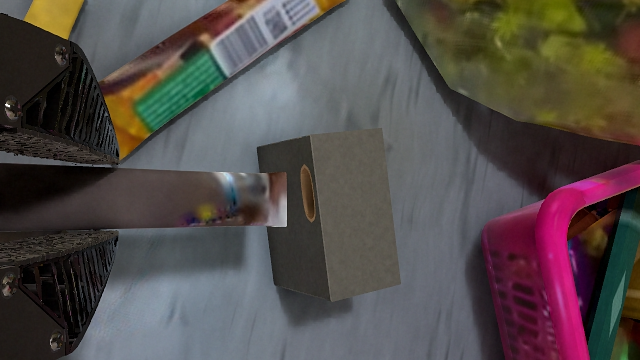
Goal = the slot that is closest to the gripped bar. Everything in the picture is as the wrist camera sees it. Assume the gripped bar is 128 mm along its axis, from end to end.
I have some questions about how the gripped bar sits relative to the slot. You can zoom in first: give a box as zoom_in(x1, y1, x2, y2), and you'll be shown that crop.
zoom_in(120, 30, 450, 360)
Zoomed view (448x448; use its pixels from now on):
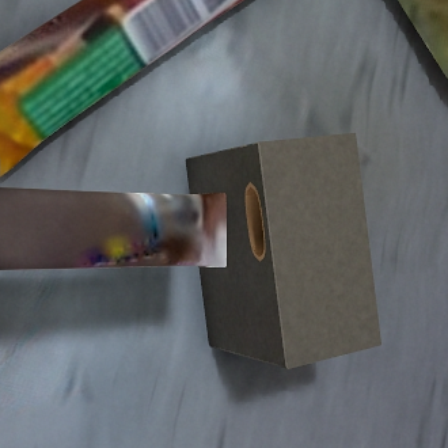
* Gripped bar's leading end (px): x=226, y=230
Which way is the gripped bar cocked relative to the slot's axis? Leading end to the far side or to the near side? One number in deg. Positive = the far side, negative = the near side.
10
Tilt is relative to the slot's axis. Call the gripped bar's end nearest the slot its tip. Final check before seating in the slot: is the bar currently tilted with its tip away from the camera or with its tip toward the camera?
It is tilted with its tip 10° away from the camera.
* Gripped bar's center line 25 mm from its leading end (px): x=153, y=229
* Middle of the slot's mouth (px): x=254, y=221
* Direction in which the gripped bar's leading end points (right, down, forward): [0.78, 0.03, 0.62]
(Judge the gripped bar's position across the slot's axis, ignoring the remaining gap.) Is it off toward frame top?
No
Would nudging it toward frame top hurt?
No
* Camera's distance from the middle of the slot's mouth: 26.3 cm
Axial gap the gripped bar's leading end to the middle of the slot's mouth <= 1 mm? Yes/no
No
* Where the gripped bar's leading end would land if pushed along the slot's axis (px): x=276, y=222
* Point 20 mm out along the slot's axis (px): x=199, y=230
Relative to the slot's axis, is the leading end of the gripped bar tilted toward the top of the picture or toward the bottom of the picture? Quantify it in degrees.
7 degrees down
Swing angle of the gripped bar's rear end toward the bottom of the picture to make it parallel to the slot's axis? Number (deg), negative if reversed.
7
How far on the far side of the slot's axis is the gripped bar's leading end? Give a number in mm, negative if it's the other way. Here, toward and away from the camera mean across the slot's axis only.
-14.6
